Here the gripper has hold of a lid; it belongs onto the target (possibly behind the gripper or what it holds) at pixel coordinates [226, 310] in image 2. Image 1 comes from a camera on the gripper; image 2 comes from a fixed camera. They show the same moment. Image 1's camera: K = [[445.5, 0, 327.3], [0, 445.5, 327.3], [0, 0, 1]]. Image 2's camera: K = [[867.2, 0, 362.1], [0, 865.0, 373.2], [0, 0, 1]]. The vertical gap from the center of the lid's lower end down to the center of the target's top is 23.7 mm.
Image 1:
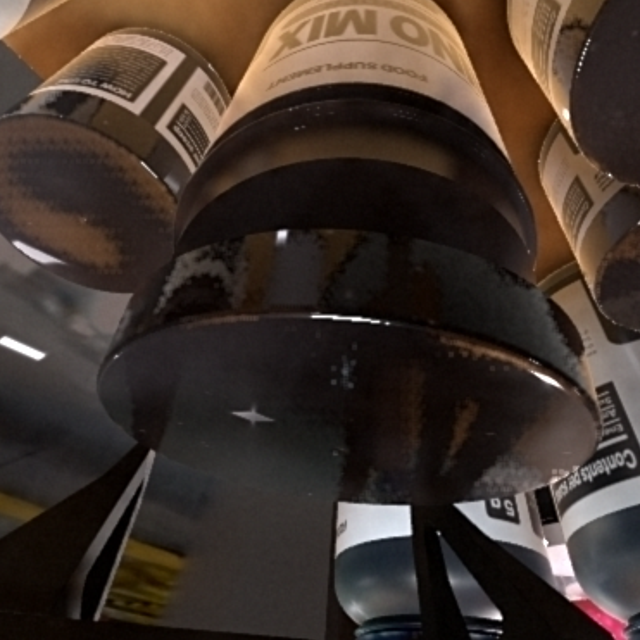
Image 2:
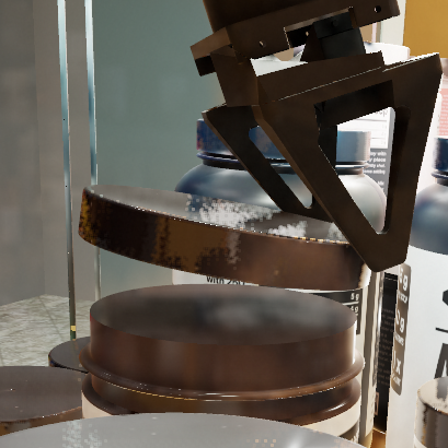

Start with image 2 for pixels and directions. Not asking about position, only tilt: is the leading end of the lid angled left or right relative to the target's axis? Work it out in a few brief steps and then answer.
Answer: Leading end at (227, 256)
10 mm back along its center line: (231, 233)
If it were straight, that would be at (228, 233)
The difference has a component of 3.2 px right
At about 2.37 px/mm, that's 3.2 / 2.37 = 1.4 mm
Its tail end leans asin(1.4 / 10) = 8° that way, so its leading end points left
Answer: left
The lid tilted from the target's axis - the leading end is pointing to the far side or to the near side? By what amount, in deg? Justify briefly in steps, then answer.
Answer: If it were straight, the lid would be seen about 80° from end-on
It's seen about 82° from end-on
Its tail end leans 82 - 80 = 2° to the far side, so its leading end points to the near side
Answer: 2° to the near side
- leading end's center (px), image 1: (344, 385)
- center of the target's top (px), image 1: (347, 324)
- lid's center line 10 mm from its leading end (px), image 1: (341, 417)
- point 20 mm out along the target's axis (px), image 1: (344, 374)
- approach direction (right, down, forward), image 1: [0.07, -0.75, 0.66]
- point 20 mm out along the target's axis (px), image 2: (227, 265)
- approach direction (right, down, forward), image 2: [-0.06, 0.95, 0.29]
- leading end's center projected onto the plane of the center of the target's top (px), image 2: (226, 310)
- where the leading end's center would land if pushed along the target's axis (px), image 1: (347, 324)
